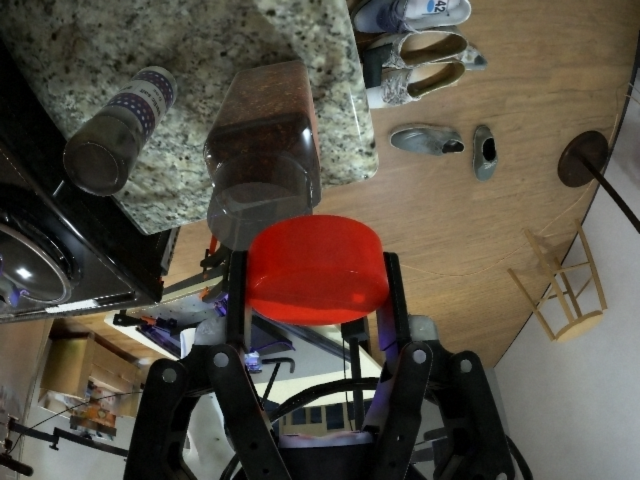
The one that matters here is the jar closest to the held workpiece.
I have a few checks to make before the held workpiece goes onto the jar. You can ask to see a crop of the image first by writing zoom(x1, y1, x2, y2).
zoom(120, 10, 460, 350)
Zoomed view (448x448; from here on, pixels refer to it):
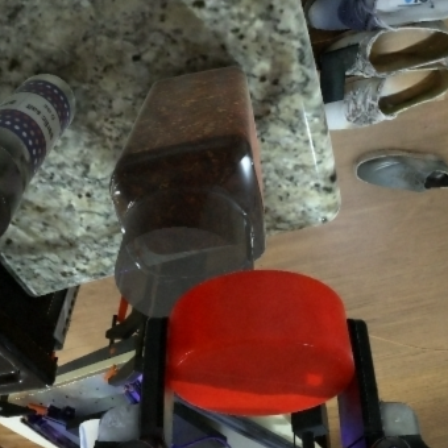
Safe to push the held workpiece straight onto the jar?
No. Swing the held workpiece's tail end 6° toward the viewer, pivoting on its leading end. Shift the held workpiece 25.1 mm to the left and 3.4 mm away from the viewer. Then slide it straight on.
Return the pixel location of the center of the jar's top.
(183, 282)
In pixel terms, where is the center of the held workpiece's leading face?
(257, 322)
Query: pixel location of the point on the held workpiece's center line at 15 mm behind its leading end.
(259, 364)
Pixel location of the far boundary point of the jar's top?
(186, 326)
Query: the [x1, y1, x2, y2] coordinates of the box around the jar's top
[114, 227, 254, 326]
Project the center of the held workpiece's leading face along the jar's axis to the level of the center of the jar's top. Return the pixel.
(255, 277)
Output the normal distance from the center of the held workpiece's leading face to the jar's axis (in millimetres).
25.3
